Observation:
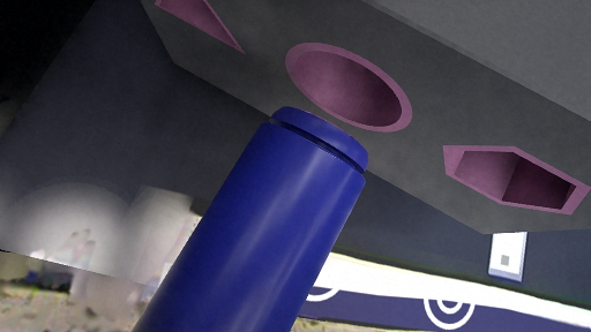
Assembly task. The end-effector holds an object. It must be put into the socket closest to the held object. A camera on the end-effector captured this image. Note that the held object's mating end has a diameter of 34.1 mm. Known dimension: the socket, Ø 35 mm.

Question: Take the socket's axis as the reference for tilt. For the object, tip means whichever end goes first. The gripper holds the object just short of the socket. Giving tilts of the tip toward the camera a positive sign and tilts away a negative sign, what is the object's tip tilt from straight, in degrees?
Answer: +8°

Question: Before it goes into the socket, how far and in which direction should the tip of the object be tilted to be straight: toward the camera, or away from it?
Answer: 8° away from the camera

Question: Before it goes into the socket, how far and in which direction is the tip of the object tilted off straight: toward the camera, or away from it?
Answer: 8° toward the camera

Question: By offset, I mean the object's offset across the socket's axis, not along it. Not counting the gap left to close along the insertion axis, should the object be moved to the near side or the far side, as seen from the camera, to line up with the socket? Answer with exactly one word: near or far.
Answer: far
